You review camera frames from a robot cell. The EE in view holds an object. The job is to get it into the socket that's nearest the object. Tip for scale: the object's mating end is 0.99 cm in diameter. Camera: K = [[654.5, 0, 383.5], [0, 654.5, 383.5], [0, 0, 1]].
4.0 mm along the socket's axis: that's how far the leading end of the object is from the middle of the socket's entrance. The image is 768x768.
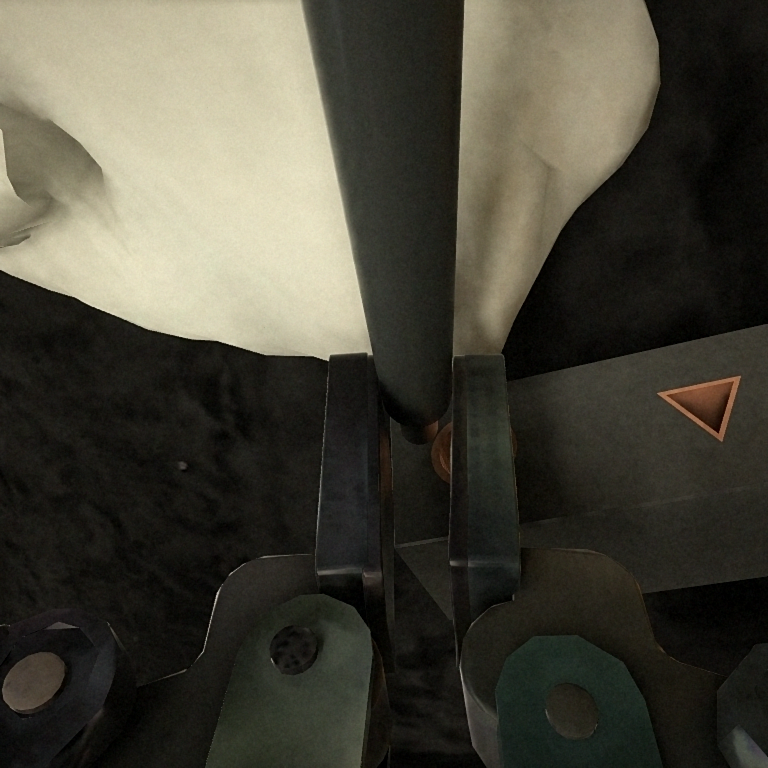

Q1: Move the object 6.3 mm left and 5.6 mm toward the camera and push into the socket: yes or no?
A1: No. That move goes the wrong way. Swing the object's tail end 9 deg left and 18 deg away from the camera, pivoting on its leading end. Move the object 6.3 mm right and 5.6 mm toward the camera. Then push it straight in.
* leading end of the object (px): [419, 427]
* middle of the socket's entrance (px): [473, 449]
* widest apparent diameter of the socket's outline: 70 px
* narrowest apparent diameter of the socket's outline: 58 px
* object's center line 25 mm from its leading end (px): [413, 357]
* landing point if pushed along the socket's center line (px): [425, 440]
